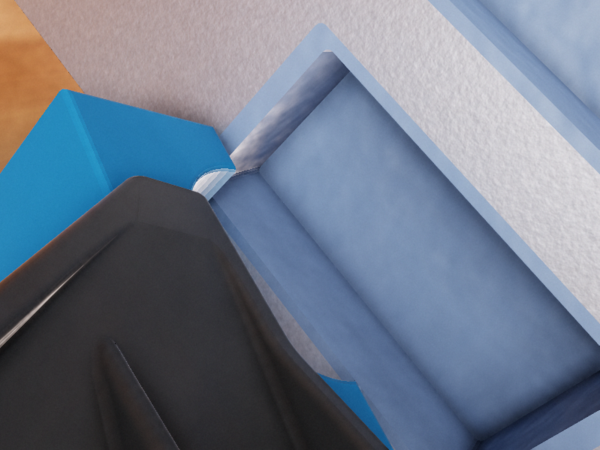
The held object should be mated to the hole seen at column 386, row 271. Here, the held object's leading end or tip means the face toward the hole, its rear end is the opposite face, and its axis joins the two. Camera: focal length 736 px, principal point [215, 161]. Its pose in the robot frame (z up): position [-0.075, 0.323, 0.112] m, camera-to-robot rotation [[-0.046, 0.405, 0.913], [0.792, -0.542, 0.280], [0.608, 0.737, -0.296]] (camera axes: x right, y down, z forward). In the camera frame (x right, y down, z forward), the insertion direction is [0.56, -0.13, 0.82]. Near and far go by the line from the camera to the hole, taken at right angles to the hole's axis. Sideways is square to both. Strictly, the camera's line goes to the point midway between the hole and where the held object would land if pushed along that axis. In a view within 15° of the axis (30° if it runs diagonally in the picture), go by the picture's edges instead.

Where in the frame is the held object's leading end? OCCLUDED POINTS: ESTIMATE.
[231, 322]
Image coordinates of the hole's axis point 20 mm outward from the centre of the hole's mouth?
[329, 310]
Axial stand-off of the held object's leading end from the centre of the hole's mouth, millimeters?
11 mm
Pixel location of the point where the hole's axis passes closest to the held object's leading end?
[358, 290]
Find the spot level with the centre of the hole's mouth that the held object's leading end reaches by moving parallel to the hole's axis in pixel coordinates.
[265, 303]
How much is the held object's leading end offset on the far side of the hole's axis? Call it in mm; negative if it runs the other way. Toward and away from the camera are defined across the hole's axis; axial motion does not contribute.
22
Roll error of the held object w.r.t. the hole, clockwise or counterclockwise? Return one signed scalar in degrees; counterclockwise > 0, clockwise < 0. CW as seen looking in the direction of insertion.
1
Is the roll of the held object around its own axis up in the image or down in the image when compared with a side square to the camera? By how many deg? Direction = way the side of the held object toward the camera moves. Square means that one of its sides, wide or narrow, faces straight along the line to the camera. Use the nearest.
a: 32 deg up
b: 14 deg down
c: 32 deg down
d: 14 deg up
a
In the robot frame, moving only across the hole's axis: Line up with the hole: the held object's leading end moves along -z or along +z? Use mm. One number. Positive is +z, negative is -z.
9
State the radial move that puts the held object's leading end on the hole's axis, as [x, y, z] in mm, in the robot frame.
[-15.8, 14.1, 9.0]
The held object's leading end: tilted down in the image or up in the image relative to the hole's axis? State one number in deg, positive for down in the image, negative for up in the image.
19
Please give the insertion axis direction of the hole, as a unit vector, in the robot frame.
[0.67, 0.75, 0.00]
